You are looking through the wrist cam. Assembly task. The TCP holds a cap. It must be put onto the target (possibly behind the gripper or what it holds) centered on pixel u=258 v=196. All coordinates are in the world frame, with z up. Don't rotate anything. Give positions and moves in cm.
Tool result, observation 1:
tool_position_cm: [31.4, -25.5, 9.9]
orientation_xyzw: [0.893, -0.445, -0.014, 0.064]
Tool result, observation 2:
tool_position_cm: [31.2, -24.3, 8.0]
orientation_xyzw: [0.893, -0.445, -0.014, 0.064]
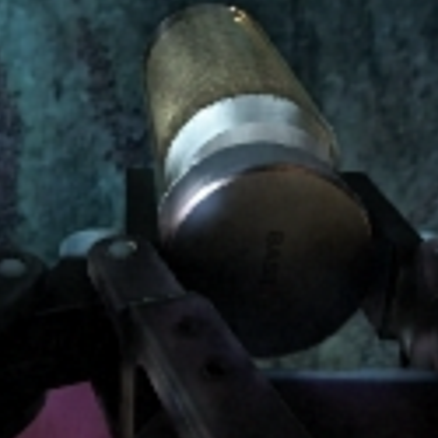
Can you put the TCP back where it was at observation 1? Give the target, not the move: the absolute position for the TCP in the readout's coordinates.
[31.4, -25.5, 9.9]

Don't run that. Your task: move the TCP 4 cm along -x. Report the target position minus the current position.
[-4.0, 0.0, 0.0]

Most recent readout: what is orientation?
[0.893, -0.445, -0.014, 0.064]
